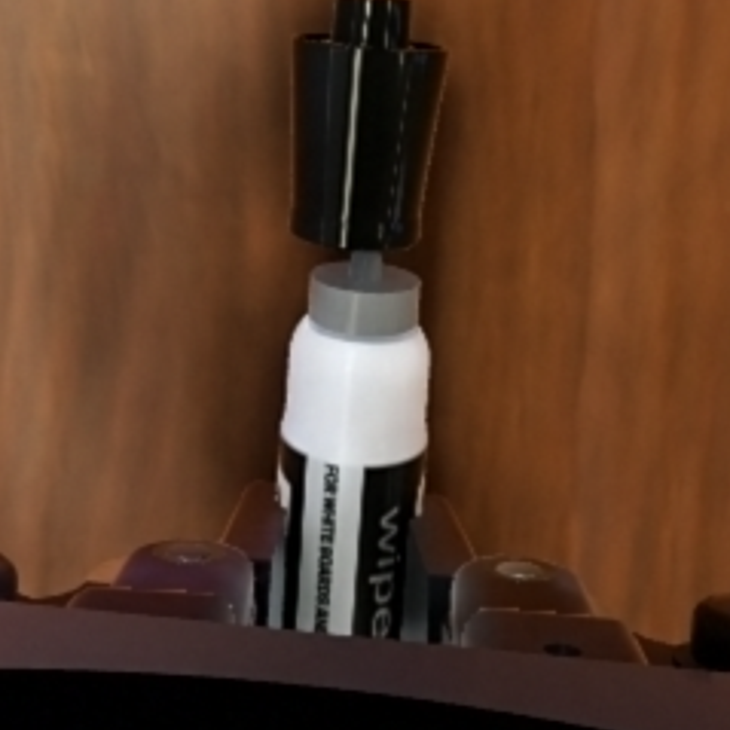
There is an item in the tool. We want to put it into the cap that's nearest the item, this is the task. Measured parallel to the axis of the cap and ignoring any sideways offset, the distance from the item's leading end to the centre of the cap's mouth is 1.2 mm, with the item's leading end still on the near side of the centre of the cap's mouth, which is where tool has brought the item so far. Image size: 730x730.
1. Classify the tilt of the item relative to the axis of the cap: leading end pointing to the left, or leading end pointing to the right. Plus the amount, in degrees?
1 deg left
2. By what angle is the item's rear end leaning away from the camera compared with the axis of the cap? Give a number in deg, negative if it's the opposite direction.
0
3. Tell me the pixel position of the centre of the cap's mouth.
(353,234)
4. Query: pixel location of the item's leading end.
(367,245)
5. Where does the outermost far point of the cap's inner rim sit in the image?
(355,220)
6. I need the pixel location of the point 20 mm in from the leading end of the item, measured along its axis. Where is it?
(355,409)
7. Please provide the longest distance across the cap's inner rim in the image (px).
119
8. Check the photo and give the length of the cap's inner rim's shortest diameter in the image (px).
30
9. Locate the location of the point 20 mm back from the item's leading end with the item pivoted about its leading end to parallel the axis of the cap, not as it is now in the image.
(353,408)
